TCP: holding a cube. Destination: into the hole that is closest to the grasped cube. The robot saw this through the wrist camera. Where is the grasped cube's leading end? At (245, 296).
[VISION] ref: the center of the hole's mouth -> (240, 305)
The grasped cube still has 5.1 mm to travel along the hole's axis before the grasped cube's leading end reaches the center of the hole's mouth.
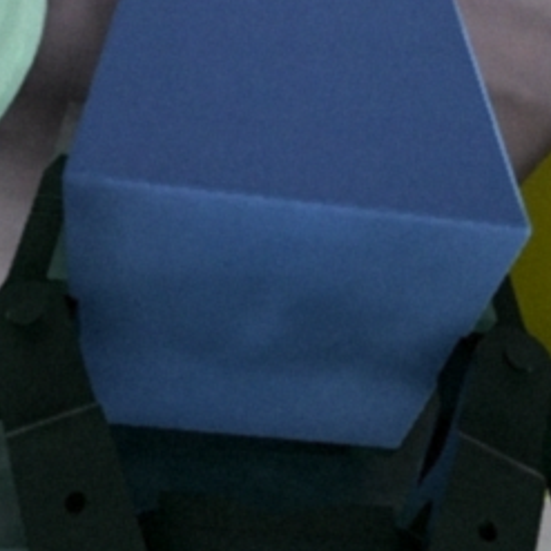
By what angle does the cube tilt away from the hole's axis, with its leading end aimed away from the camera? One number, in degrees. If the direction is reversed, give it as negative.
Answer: -3
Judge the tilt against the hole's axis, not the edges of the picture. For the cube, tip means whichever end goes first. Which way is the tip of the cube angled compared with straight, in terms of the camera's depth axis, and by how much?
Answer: Toward the camera, 3°
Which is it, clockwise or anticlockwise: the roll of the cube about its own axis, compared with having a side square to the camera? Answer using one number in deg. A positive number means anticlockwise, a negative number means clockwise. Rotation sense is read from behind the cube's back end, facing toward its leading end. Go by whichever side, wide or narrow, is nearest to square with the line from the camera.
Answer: 9
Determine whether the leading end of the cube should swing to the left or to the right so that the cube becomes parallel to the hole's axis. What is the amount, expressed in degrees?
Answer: right, 1 deg
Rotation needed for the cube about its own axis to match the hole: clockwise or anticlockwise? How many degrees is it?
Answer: anticlockwise, 2 deg
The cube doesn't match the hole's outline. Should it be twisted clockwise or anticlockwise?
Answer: anticlockwise
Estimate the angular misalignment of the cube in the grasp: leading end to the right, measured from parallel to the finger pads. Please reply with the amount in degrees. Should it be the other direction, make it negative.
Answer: 0
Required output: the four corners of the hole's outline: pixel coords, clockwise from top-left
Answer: (120, 185), (363, 205), (394, 458), (72, 442)
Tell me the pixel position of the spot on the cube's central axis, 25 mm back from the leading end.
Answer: (261, 229)
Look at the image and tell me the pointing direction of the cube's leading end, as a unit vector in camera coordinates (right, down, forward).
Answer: [-0.15, 0.74, 0.66]
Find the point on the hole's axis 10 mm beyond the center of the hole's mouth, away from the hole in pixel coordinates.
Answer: (245, 283)
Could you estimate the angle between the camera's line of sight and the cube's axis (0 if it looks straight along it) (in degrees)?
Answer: 35 deg
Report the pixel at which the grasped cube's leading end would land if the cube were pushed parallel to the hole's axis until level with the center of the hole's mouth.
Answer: (243, 307)
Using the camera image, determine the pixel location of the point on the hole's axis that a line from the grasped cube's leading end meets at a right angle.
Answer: (243, 294)
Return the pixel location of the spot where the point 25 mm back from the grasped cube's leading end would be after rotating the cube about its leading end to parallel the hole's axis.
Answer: (259, 234)
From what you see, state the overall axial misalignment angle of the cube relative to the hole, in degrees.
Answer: 4 deg
